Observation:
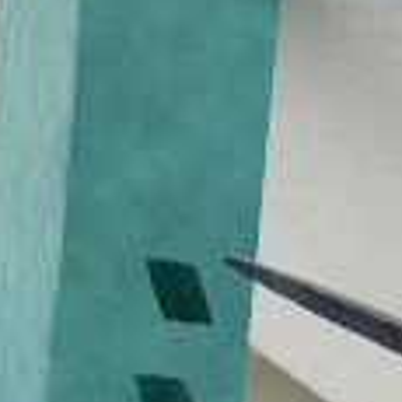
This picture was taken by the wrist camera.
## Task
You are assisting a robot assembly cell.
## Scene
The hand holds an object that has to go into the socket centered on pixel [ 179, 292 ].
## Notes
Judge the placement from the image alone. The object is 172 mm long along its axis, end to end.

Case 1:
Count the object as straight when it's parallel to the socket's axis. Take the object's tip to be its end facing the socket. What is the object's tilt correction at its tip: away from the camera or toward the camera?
The tip needs 1.8° toward the camera.

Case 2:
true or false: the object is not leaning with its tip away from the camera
false

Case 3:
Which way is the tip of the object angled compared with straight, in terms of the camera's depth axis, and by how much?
Away from the camera, 1.8°

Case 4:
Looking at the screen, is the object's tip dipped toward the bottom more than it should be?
No

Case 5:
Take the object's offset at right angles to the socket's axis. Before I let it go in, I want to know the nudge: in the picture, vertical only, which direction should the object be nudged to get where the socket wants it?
Down

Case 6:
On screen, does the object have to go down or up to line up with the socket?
Down

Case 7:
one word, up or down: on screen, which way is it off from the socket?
up

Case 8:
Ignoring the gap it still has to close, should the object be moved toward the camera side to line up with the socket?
No

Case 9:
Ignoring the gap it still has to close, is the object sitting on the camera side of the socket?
Yes
